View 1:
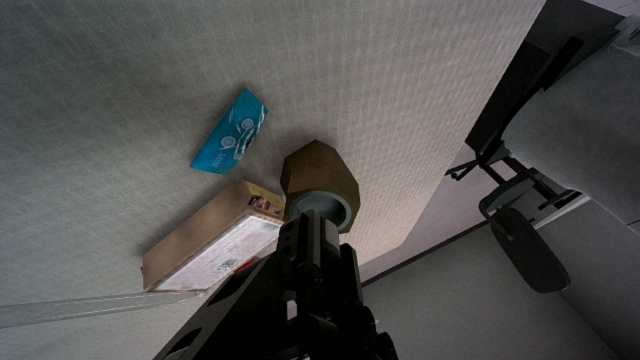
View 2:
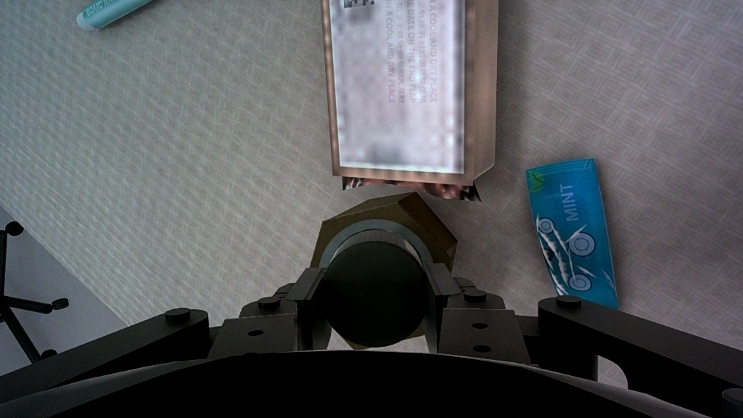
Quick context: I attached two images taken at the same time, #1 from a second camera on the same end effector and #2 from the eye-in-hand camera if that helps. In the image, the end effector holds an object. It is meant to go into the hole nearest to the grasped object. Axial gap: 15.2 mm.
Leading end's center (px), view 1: (314, 233)
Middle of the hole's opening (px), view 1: (320, 214)
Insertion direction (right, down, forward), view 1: [0.05, -0.63, 0.78]
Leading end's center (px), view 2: (375, 275)
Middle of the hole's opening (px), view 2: (376, 277)
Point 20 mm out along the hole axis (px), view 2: (374, 289)
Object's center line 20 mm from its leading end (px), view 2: (374, 292)
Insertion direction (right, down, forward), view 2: [0.04, -0.03, 1.00]
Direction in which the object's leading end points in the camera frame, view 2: [0.03, -0.10, 0.99]
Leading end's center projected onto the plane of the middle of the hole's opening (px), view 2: (377, 268)
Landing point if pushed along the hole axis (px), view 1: (315, 215)
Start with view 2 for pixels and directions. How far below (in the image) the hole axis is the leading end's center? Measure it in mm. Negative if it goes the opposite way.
-3
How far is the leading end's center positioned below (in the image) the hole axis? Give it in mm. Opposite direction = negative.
-3
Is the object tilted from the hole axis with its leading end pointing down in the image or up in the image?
Up
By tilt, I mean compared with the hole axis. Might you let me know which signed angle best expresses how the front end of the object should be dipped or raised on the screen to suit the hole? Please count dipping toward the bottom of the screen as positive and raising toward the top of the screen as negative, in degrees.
+3.9°
